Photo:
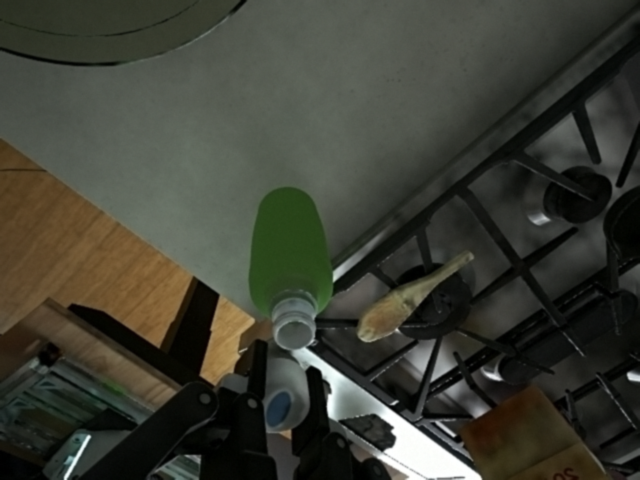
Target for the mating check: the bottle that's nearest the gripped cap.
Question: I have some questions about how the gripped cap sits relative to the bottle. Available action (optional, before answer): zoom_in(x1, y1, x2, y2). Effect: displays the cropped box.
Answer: zoom_in(140, 260, 330, 450)
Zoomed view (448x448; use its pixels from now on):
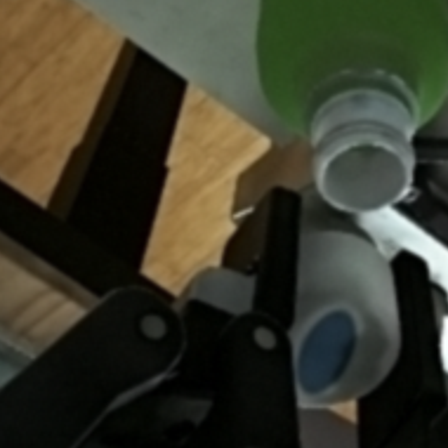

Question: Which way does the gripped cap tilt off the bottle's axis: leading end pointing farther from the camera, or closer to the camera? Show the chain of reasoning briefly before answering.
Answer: If it were straight, the gripped cap would be seen about 50° from end-on
It's seen about 42° from end-on
Its rear end leans 50 - 42 = 8° closer to the camera, so its leading end points farther from the camera
Final answer: Farther

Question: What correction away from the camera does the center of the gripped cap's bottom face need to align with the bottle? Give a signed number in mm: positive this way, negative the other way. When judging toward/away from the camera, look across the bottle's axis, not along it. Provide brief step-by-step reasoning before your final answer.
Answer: Leading end at (323, 289), bottle at (364, 177)
Gap along the axis ≈ 40.8 mm
Pushed straight on, it lands at (325, 159)
Its miss has a component of 20.2 px closer to the camera
Scale that way ≈ 2.94 px/mm
Offset = 20.2 / 2.94 = 6.9 mm
Final answer: 6.9

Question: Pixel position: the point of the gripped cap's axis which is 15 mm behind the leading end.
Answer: (325, 344)

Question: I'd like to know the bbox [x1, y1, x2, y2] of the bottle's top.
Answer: [315, 139, 412, 213]

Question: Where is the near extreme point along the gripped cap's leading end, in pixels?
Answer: (321, 230)

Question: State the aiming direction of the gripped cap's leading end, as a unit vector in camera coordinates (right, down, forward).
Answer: [-0.15, -0.32, 0.94]
